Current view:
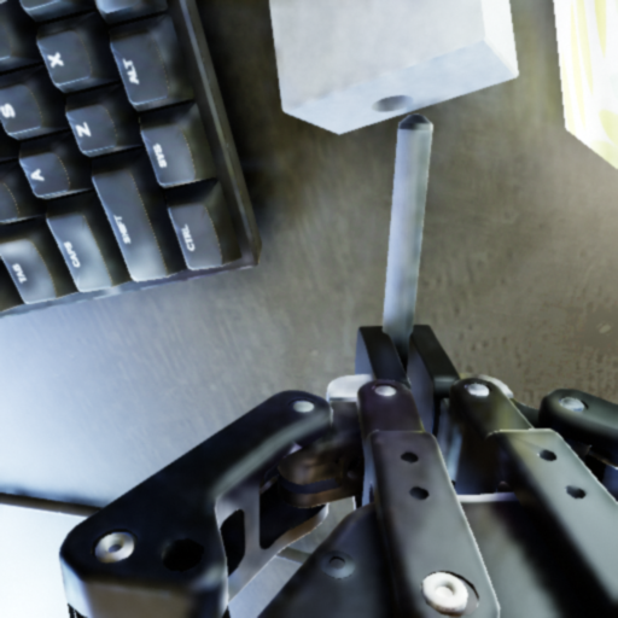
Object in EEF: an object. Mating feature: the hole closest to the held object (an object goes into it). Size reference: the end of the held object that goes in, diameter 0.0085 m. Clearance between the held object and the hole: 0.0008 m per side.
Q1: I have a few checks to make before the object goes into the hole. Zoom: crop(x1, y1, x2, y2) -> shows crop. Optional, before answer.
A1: crop(350, 80, 500, 230)
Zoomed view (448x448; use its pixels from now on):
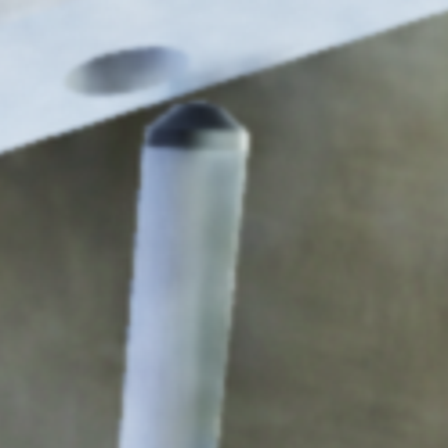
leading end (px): [199, 100]
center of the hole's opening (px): [126, 72]
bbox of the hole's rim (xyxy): [64, 46, 190, 96]
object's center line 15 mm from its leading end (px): [182, 284]
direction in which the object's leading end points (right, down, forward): [0.03, -0.94, -0.34]
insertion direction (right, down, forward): [-0.12, -0.99, 0.02]
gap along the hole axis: 0.0014 m
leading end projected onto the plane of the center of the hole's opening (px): [197, 83]
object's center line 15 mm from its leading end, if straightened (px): [221, 279]
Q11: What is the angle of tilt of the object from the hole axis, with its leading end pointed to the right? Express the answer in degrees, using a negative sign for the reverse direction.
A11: 12
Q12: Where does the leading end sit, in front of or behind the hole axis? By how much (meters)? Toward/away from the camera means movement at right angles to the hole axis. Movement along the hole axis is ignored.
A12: 0.0059 m behind
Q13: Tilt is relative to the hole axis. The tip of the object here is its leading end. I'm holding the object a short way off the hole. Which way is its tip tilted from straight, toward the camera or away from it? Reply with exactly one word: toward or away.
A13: toward
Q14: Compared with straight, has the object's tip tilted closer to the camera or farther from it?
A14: Closer to the camera.
